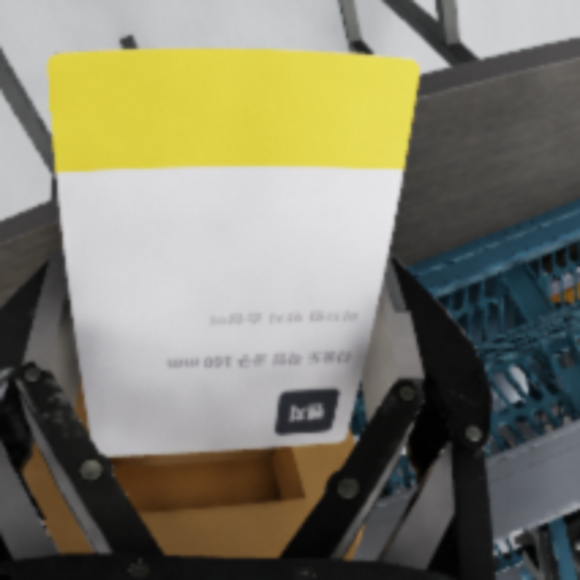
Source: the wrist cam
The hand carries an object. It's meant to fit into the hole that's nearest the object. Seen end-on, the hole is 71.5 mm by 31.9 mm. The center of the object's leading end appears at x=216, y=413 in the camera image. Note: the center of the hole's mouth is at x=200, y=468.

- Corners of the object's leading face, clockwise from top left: x=99, y=383, x=320, y=374, x=343, y=443, x=94, y=457
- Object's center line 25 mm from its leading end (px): x=218, y=346
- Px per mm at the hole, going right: 2.8
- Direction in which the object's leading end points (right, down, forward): [-0.03, 0.79, 0.61]
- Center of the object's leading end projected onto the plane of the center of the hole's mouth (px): x=199, y=478
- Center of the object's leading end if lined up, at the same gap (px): x=216, y=401

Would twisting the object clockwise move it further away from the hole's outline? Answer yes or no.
Yes

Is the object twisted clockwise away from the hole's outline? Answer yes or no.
Yes

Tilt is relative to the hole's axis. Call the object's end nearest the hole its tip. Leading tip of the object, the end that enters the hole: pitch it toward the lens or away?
Away

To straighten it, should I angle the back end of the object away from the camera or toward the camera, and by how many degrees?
Toward the camera, 10 degrees

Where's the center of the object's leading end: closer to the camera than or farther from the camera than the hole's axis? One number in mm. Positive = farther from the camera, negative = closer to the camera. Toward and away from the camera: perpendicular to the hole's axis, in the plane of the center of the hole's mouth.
-4.2

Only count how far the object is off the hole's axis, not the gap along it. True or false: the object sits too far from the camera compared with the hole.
False

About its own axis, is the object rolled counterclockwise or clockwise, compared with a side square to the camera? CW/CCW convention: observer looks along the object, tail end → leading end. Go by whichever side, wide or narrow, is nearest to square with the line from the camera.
Counterclockwise
